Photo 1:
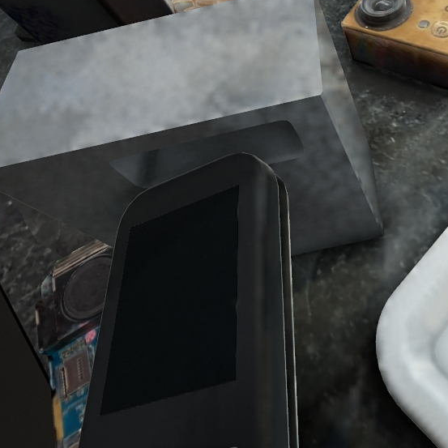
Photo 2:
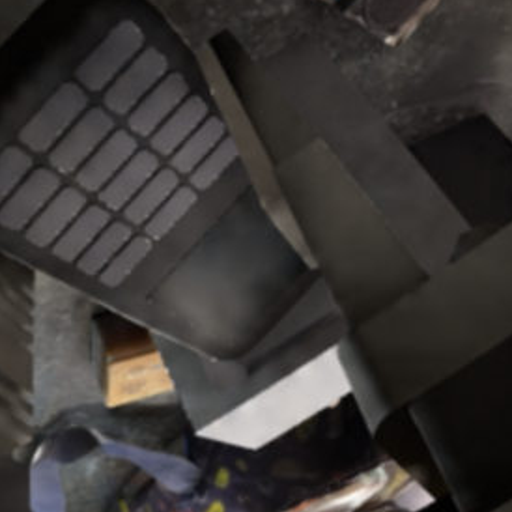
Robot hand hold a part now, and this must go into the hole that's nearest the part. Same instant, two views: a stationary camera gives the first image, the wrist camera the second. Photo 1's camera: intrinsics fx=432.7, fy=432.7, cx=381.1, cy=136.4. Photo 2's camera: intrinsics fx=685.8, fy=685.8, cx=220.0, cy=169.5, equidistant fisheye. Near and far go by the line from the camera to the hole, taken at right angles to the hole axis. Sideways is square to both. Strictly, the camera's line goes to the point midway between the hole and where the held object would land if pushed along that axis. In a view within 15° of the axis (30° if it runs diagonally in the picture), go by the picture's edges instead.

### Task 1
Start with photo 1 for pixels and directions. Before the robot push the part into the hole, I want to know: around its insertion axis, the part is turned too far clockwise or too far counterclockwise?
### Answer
Too far counterclockwise
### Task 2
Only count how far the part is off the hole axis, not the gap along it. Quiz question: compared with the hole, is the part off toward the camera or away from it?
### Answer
Away from it
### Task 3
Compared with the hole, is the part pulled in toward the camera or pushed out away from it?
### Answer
Pushed out
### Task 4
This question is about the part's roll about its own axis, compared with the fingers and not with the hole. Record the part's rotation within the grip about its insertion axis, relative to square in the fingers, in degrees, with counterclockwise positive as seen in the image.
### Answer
+15.7°
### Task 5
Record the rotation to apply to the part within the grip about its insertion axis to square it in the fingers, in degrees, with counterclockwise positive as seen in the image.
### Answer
-15.7°
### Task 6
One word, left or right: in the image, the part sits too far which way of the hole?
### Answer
left
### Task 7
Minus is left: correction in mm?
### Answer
1 mm
